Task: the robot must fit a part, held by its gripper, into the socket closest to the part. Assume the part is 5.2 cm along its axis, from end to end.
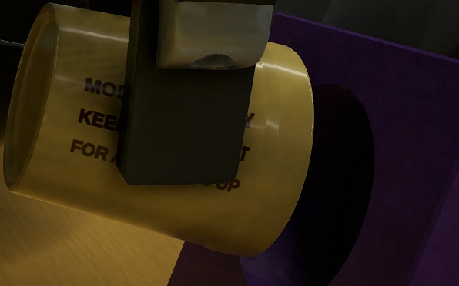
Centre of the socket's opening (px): [299, 192]
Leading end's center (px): [258, 149]
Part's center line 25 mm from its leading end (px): [153, 128]
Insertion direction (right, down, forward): [0.86, 0.30, 0.42]
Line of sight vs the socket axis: 56.3°
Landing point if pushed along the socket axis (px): [294, 161]
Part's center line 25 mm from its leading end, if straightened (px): [158, 116]
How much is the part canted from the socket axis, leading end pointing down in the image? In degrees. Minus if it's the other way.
-6.3
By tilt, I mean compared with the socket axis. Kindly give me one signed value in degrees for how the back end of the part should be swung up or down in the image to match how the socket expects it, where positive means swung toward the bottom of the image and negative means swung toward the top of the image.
-6.3°
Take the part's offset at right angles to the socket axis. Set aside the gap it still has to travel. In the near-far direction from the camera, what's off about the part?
It's too far from the camera.
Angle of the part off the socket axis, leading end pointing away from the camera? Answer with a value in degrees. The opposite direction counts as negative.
-2.8
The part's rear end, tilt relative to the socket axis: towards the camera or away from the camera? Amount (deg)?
2.8° away
